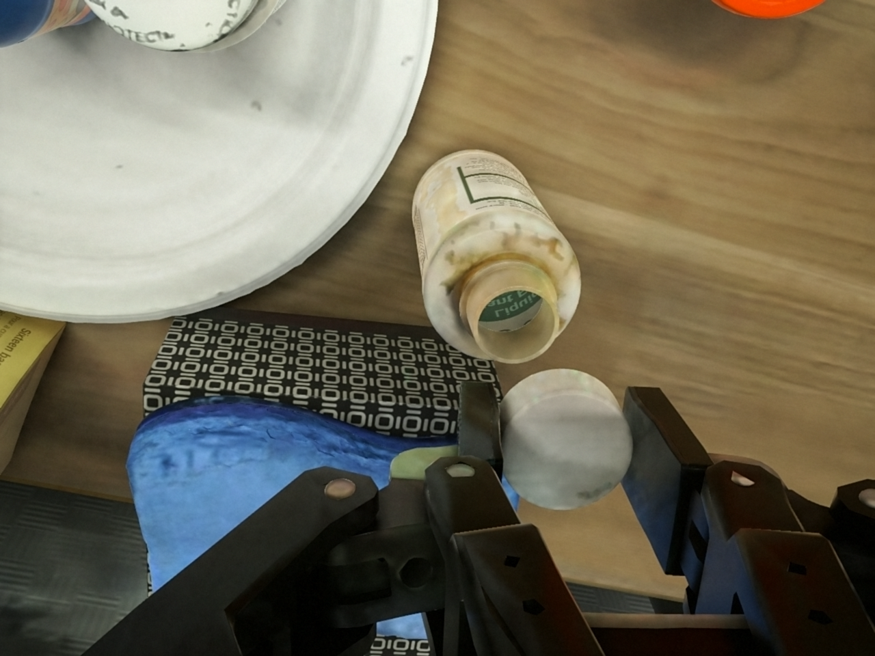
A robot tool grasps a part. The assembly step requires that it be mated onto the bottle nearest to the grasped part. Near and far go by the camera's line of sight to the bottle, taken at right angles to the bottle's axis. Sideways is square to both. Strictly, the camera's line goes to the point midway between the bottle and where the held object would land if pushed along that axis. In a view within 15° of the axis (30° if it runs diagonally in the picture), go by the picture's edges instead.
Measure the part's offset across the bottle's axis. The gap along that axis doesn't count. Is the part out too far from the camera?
Yes
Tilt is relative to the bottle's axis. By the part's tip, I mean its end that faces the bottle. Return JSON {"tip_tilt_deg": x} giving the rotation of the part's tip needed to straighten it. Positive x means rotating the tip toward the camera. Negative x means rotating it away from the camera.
{"tip_tilt_deg": 9}
